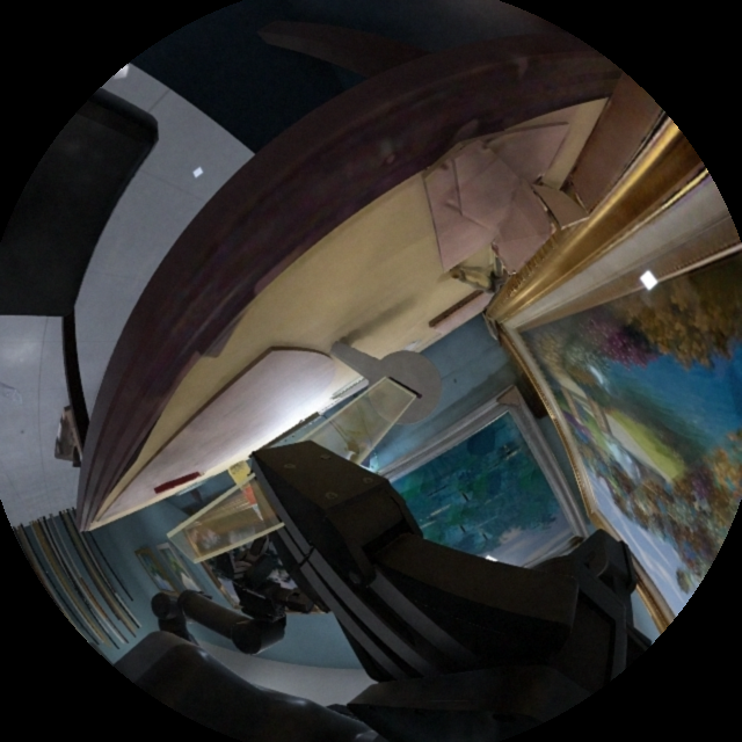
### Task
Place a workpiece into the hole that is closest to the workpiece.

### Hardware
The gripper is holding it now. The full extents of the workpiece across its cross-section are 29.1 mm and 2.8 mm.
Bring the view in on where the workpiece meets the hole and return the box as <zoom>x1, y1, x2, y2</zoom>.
<zoom>340, 340, 480, 480</zoom>
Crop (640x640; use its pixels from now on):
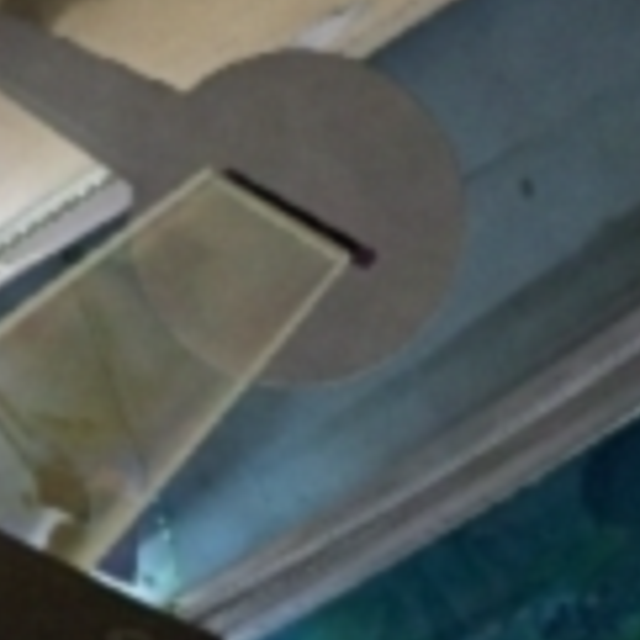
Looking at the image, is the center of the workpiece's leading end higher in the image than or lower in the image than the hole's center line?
higher
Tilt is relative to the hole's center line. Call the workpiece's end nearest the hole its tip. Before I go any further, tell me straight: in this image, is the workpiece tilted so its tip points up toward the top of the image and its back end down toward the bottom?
Yes
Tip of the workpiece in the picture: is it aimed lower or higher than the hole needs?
higher
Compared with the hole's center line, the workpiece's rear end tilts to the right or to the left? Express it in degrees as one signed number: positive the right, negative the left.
-13
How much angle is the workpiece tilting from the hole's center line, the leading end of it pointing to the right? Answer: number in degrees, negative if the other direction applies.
13
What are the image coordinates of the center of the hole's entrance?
[297, 219]
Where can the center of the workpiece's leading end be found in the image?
[279, 215]
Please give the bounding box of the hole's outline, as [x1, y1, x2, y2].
[227, 173, 367, 264]
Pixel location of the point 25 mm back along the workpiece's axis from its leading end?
[236, 258]
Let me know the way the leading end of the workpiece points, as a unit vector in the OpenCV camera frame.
[0.37, -0.21, 0.91]
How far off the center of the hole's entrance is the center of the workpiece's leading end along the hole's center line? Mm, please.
Can't tell exactly from nearly end-on: roughly 23 to 49 mm. A side view would help.
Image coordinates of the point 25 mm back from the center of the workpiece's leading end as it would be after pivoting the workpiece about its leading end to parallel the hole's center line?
[273, 219]
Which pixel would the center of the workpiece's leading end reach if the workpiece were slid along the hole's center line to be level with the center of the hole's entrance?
[286, 210]
